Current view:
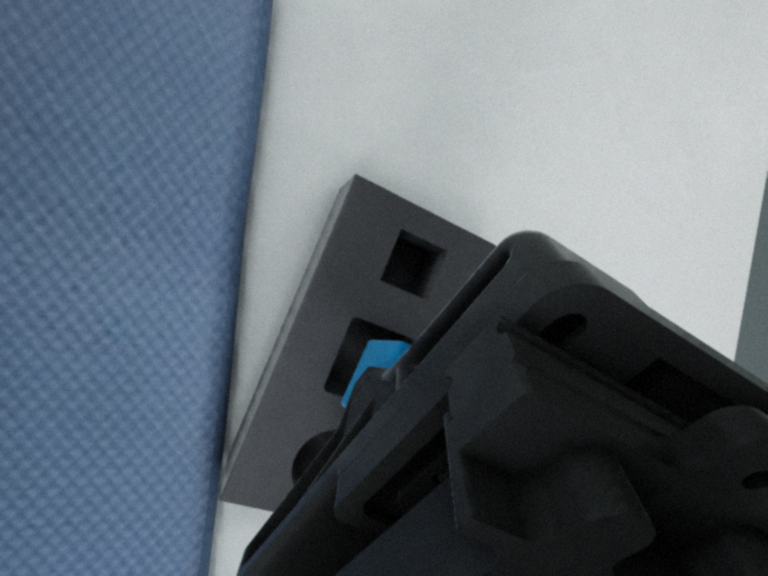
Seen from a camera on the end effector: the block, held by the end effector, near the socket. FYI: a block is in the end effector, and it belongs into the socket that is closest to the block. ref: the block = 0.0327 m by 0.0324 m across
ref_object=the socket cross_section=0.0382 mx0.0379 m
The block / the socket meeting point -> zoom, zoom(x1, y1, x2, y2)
zoom(280, 240, 480, 440)
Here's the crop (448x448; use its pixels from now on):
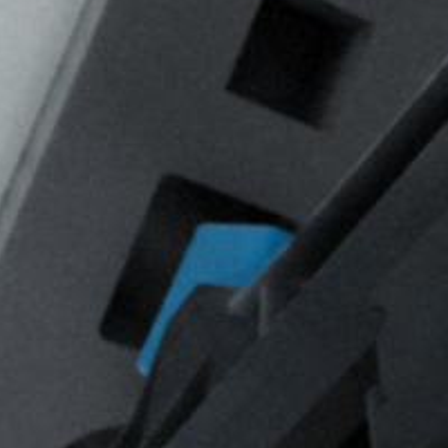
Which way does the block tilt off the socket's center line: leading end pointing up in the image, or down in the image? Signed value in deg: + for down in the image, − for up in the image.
12
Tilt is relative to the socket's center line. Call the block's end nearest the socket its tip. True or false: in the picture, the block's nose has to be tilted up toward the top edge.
True
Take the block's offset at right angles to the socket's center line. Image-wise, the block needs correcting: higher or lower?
Higher
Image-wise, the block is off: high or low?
Low
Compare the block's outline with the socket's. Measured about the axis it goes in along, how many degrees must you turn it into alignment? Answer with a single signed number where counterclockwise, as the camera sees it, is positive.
+6 degrees
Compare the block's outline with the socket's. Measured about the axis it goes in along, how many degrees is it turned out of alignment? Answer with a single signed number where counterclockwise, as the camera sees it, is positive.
-6 degrees
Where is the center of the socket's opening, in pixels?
(209, 281)
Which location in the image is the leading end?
(236, 325)
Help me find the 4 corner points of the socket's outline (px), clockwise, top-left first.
(163, 169), (317, 229), (253, 387), (94, 336)
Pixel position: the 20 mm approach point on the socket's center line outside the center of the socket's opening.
(236, 309)
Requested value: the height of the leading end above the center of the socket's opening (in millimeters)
11 mm
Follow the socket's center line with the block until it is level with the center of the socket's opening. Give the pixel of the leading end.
(222, 309)
